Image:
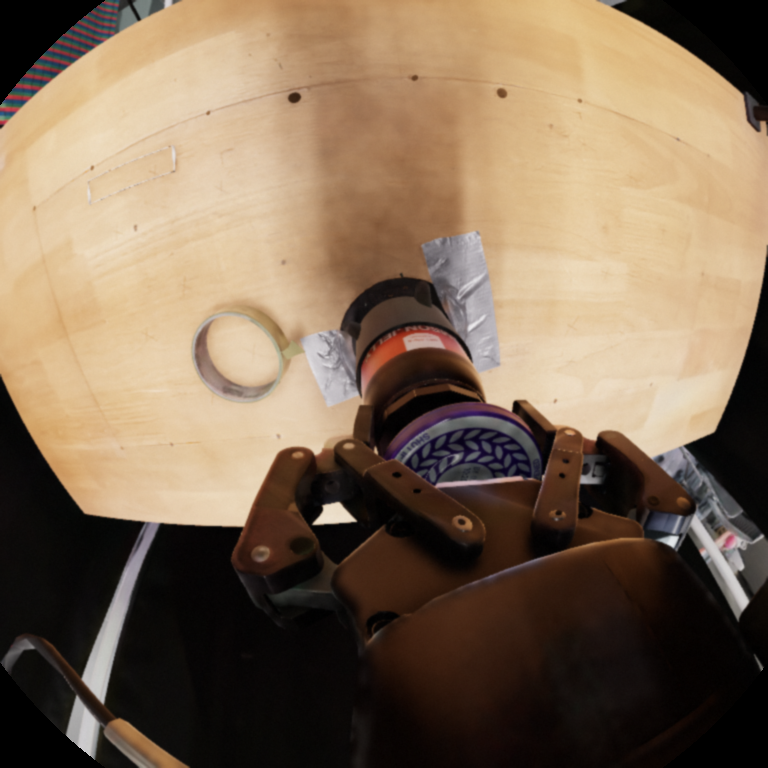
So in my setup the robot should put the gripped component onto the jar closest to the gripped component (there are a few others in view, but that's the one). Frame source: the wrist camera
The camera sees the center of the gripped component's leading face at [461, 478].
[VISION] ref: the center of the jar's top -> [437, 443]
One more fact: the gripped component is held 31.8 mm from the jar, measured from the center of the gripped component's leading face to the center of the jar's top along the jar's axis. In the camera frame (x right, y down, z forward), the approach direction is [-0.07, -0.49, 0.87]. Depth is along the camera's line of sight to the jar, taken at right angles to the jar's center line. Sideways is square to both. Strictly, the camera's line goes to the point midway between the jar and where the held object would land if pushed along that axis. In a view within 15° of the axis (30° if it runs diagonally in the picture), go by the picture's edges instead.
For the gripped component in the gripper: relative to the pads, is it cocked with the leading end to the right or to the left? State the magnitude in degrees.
Hard to tell from this view: probably between 29.0 degrees left and 26.0 degrees right. A closer look or another angle would help.
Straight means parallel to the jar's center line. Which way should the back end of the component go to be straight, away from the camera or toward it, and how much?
Away from the camera, 11.2 degrees.
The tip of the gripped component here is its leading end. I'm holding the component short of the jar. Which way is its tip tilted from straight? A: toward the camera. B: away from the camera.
B
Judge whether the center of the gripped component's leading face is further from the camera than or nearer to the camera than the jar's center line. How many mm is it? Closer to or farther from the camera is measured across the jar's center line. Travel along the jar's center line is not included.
6 mm nearer
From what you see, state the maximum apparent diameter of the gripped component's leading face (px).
164
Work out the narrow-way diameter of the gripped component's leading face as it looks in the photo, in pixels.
130
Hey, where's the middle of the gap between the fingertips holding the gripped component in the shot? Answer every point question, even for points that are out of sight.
[441, 413]
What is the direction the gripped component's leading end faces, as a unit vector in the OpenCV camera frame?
[0.00, -0.33, 0.95]
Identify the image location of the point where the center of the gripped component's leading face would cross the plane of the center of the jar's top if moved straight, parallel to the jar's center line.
[444, 431]
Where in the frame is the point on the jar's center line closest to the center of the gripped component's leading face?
[452, 491]
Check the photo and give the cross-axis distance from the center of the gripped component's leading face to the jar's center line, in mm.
8
